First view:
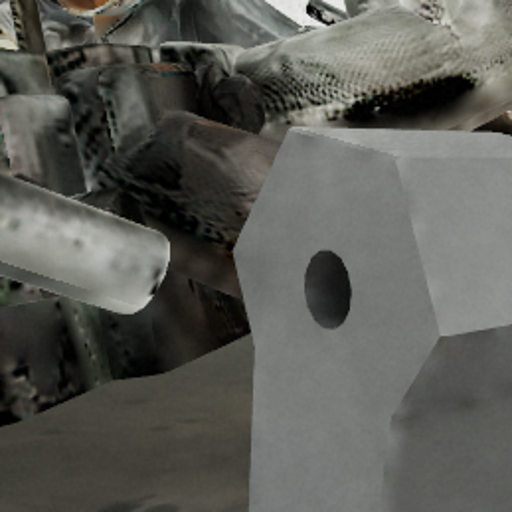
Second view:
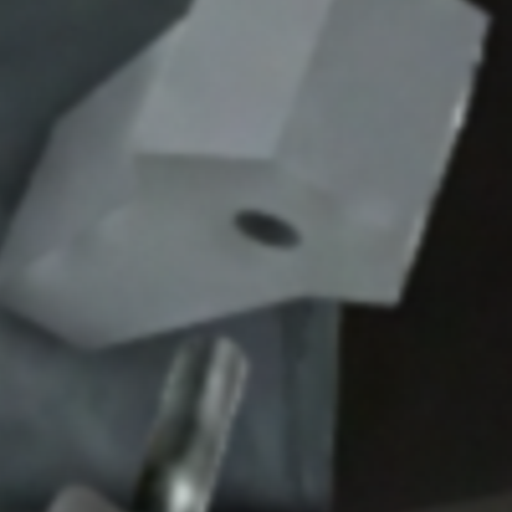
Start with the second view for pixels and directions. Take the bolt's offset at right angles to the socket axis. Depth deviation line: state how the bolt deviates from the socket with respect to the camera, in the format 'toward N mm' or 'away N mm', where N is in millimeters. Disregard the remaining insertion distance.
toward 4 mm

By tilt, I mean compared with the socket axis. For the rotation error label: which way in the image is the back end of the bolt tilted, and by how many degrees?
Right, 3°

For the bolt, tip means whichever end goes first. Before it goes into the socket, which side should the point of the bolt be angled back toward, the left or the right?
It should be angled back toward the right.

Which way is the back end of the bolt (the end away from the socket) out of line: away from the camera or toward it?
Toward it
